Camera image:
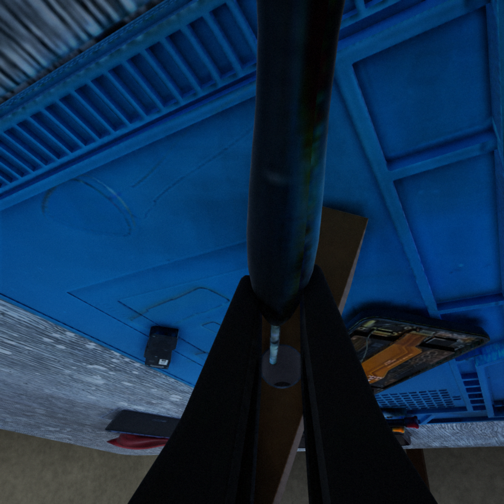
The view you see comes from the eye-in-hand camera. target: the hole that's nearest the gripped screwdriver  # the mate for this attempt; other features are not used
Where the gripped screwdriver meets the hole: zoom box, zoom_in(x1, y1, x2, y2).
zoom_in(230, 290, 350, 410)
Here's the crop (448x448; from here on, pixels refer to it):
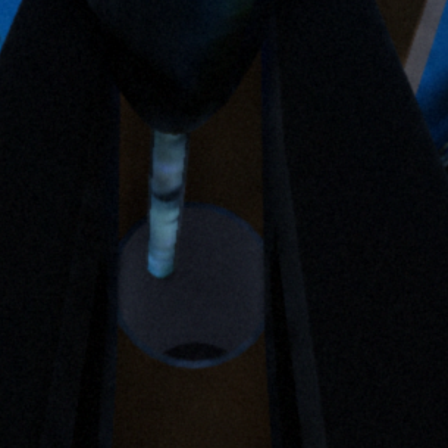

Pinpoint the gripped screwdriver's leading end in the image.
[160, 273]

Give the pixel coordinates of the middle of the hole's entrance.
[192, 282]

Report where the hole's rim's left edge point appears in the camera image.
[114, 286]

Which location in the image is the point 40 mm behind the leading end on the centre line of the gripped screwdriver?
[177, 51]

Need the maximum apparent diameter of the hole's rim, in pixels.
156 px

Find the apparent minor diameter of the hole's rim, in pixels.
152 px

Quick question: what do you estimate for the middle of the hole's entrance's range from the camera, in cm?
12.1 cm

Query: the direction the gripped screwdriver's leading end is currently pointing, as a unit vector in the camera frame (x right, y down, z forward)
[0.02, 0.54, 0.84]

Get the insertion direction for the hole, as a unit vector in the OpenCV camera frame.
[0.08, 0.56, 0.82]

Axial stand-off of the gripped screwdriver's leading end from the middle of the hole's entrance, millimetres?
0.9 mm

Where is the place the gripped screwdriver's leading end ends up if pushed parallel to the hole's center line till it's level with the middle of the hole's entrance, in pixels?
[160, 277]

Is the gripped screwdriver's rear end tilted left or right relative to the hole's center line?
right

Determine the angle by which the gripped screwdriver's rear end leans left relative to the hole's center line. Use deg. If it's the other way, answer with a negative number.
-3

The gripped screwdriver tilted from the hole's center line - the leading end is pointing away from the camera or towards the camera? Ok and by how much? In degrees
away, 2°

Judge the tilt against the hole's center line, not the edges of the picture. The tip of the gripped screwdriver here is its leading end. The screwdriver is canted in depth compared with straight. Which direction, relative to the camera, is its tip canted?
Away from the camera

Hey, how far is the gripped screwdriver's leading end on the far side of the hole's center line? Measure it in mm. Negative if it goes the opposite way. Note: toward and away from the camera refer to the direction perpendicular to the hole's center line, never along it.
0.5

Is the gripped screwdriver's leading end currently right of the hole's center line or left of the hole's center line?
left
